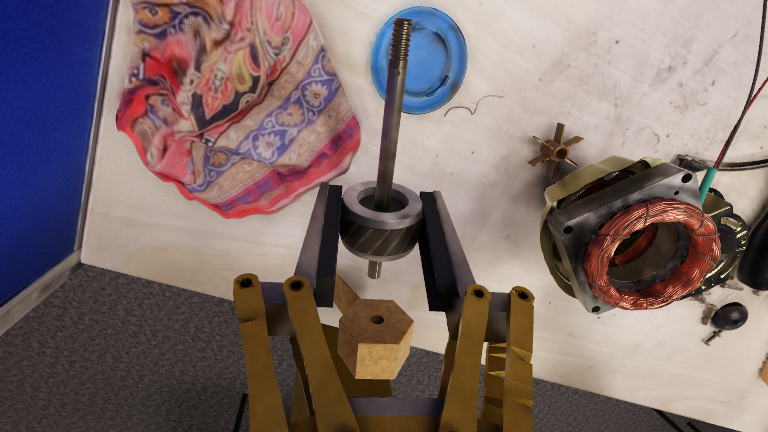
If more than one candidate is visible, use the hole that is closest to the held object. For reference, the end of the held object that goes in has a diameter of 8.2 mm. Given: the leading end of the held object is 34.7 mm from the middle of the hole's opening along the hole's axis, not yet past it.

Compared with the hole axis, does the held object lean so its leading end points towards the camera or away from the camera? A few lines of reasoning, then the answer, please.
If it were straight, the held object would be seen about 56° from end-on
It's seen about 48° from end-on
Its rear end leans 56 - 48 = 8° towards the camera, so its leading end points away from the camera
=> Away

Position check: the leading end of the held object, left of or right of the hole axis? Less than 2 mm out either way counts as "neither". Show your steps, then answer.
Leading end at [373, 275], hole at [377, 319]
Gap along the axis ≈ 34.7 mm
Pushed straight in, it lands at [369, 319]
Its miss has a component of 7.7 px left
Scale that way ≈ 1.53 px/mm
Offset = 7.7 / 1.53 = 5.0 mm
=> Left
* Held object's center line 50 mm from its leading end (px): [381, 205]
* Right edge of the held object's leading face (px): [380, 276]
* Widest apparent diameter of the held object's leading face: 13 px
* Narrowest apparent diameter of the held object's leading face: 9 px
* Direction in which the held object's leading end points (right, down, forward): [-0.10, 0.84, 0.53]
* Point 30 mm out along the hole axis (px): [381, 281]
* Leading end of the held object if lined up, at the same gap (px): [382, 275]
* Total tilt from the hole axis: 7 degrees
